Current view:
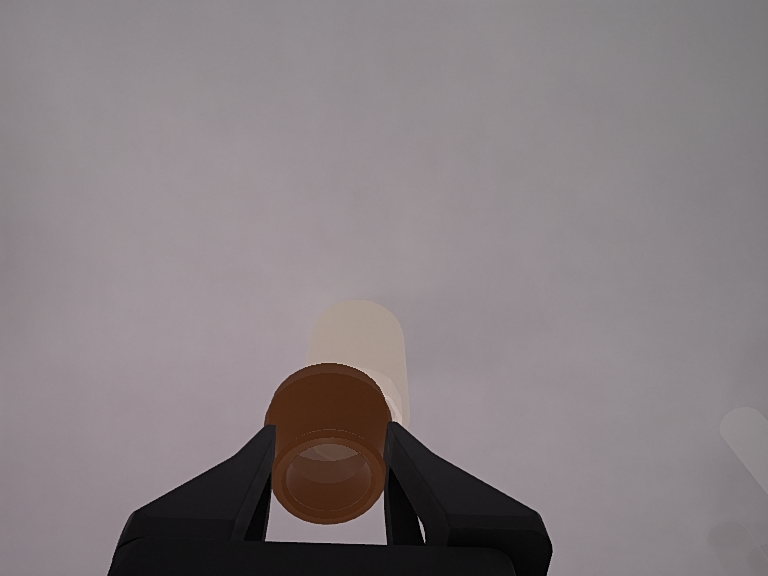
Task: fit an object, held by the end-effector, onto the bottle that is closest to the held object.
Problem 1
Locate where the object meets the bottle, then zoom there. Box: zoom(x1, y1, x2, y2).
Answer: zoom(110, 210, 400, 500)
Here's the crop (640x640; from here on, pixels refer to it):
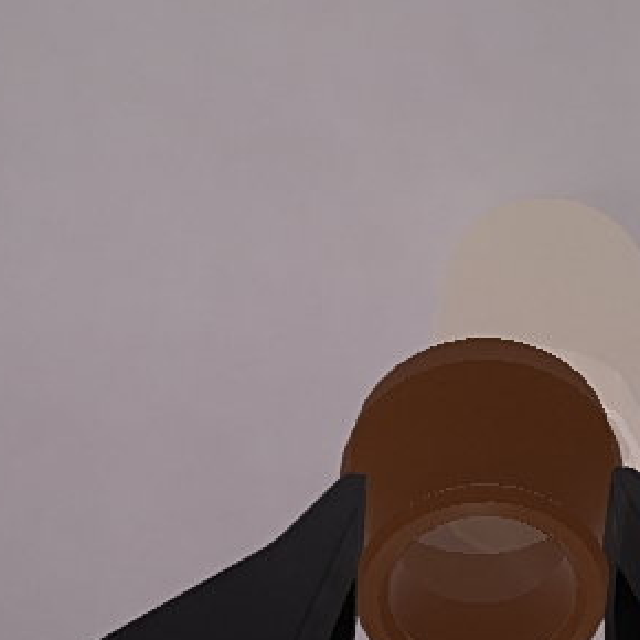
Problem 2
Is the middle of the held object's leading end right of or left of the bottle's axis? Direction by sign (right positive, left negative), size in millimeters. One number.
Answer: -8.5
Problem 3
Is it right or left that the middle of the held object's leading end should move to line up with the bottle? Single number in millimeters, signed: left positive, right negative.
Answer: -8.5
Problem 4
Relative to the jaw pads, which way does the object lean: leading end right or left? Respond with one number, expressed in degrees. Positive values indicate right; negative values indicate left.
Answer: -0.6
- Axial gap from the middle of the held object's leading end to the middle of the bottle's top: 10.5 mm
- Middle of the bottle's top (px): [535, 476]
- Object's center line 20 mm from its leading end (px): [482, 533]
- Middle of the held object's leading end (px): [482, 449]
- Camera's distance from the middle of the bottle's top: 24.4 cm
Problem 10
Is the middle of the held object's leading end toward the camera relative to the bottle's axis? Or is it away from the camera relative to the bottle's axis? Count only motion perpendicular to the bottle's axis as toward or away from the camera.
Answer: Toward
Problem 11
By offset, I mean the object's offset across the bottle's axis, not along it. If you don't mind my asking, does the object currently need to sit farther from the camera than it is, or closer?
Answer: farther
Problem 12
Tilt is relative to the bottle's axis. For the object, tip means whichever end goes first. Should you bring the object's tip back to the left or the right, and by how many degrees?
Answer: The right, 3.8°
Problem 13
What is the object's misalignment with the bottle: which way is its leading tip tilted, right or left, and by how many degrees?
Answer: Left, 3.8 degrees
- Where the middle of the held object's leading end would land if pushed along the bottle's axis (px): [486, 411]
